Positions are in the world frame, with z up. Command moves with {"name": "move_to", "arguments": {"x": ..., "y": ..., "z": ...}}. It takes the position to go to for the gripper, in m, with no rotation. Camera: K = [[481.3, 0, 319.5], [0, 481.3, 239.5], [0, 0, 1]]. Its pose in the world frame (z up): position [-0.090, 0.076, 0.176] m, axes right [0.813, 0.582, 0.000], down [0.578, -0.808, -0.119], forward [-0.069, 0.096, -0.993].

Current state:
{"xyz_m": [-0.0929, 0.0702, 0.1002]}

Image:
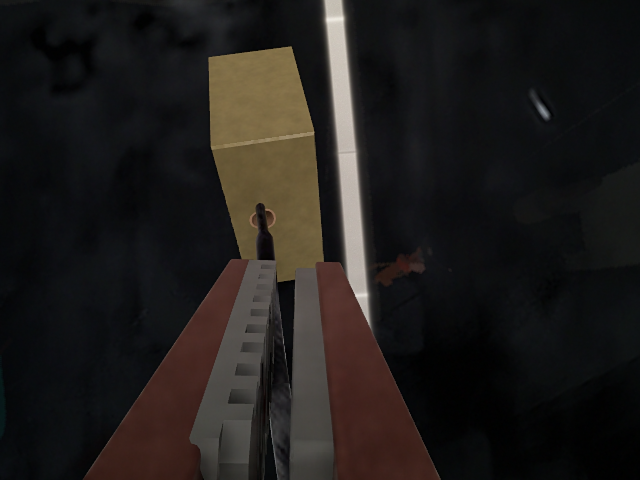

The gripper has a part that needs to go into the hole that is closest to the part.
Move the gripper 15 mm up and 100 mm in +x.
{"name": "move_to", "arguments": {"x": 0.0071, "y": 0.0702, "z": 0.1152}}

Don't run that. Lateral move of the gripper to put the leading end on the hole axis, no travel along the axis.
{"name": "move_to", "arguments": {"x": -0.0906, "y": 0.0676, "z": 0.0952}}
